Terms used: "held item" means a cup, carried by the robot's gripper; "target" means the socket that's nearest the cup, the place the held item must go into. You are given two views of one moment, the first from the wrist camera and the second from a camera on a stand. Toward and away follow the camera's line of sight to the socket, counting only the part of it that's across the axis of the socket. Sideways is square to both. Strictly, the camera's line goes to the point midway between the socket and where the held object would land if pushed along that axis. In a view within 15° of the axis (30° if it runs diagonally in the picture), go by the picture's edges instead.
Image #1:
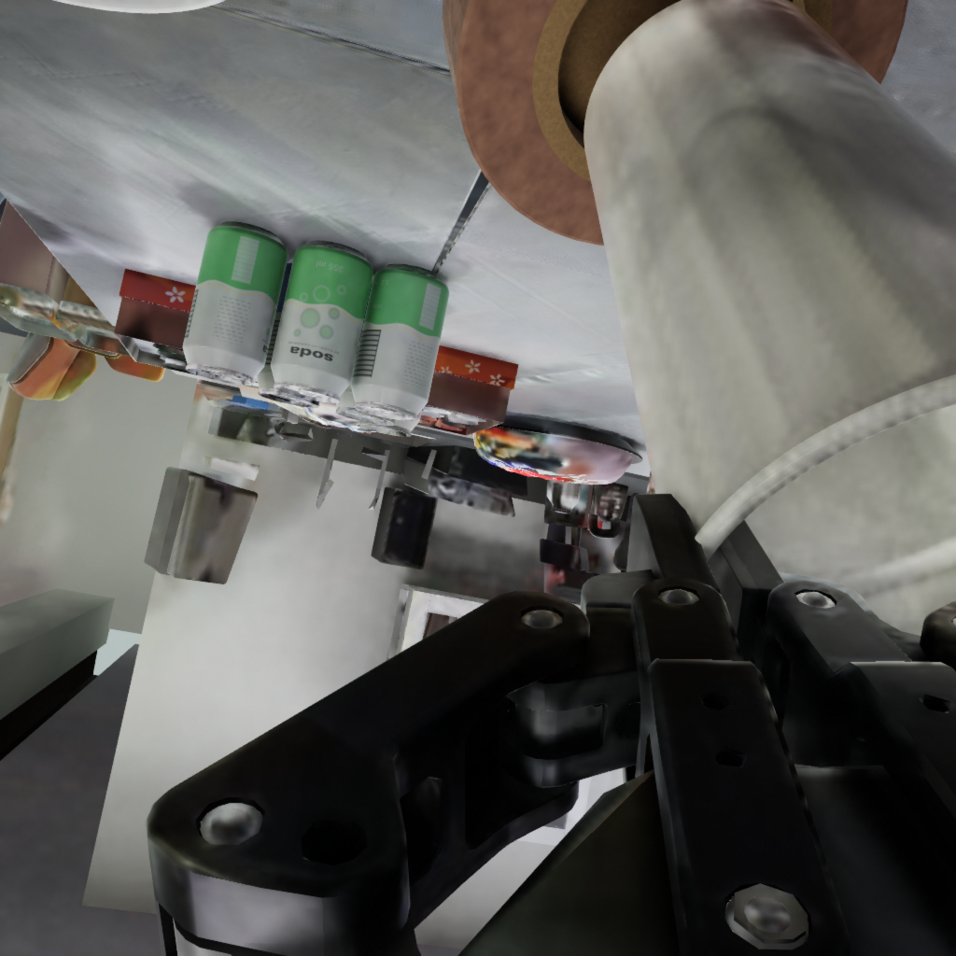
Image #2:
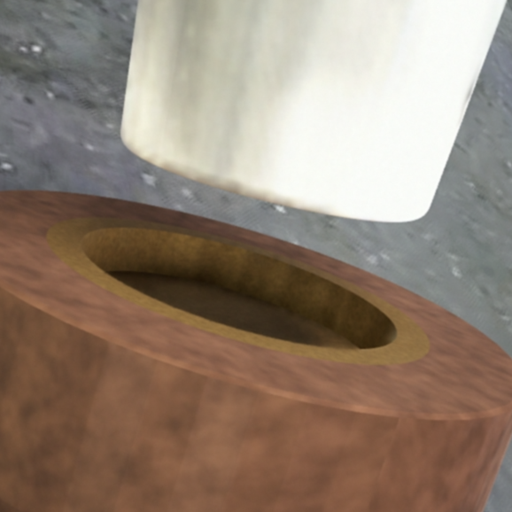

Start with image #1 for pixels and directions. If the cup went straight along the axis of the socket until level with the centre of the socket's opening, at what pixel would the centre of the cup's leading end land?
[681, 66]
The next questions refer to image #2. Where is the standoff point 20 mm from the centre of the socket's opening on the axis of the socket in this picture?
[267, 193]
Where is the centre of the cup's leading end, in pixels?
[272, 179]
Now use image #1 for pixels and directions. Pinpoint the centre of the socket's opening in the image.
[681, 66]
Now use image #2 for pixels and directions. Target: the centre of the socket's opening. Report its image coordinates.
[240, 282]
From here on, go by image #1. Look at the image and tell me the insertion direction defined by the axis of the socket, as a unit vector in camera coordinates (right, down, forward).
[-0.14, -0.78, 0.60]
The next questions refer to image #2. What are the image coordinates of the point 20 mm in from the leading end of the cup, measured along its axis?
[295, 84]
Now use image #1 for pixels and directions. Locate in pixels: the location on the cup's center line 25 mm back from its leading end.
[731, 164]
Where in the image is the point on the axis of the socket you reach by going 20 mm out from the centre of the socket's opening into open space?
[701, 105]
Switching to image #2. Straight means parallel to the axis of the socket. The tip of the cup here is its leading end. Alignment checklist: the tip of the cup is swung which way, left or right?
right
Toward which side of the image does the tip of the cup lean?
Right
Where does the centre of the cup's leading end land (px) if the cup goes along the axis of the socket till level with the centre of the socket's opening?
[240, 282]
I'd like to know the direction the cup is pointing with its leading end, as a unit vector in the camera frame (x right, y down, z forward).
[-0.23, 0.94, 0.23]
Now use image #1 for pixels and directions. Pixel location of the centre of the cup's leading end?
[704, 112]
